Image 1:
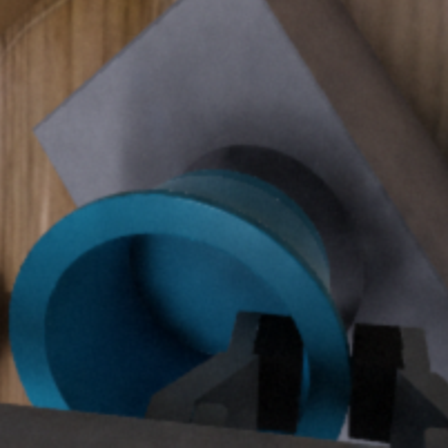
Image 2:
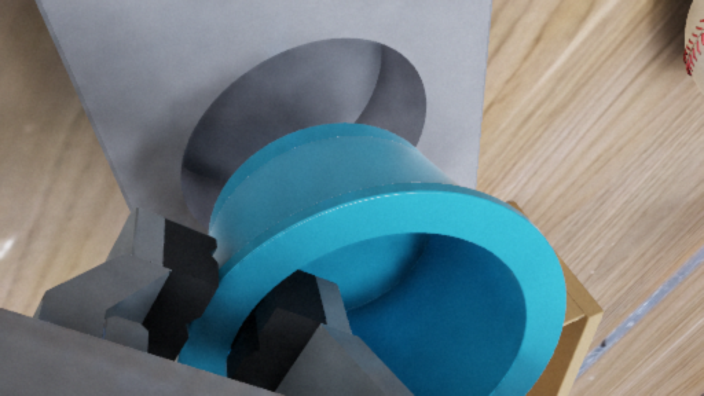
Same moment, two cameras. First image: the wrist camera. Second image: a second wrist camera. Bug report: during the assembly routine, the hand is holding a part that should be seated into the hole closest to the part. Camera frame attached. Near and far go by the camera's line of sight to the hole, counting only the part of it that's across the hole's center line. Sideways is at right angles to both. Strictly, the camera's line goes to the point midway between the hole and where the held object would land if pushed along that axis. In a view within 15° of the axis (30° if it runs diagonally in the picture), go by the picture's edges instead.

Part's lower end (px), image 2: [328, 226]
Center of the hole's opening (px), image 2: [310, 151]
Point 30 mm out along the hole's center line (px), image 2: [363, 237]
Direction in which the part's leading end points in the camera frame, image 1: [0.25, -0.30, 0.92]
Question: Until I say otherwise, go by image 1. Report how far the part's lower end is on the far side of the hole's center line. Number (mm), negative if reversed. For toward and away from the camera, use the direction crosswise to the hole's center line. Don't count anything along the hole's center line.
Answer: -5.3
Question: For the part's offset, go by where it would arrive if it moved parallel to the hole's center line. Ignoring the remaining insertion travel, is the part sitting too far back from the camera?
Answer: No.
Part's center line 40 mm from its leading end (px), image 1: [174, 355]
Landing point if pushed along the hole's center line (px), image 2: [291, 165]
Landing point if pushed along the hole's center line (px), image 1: [264, 242]
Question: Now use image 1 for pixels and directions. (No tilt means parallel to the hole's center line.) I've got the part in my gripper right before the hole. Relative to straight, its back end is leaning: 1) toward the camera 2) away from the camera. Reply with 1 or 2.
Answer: 1
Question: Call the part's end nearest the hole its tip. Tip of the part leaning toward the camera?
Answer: No
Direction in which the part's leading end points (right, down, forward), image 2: [-0.26, -0.55, 0.79]
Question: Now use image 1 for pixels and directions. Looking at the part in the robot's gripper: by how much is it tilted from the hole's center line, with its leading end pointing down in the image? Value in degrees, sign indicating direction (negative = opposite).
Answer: -13.9
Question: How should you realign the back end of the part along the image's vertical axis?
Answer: Tilt it up
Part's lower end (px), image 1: [224, 268]
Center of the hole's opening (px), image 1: [255, 257]
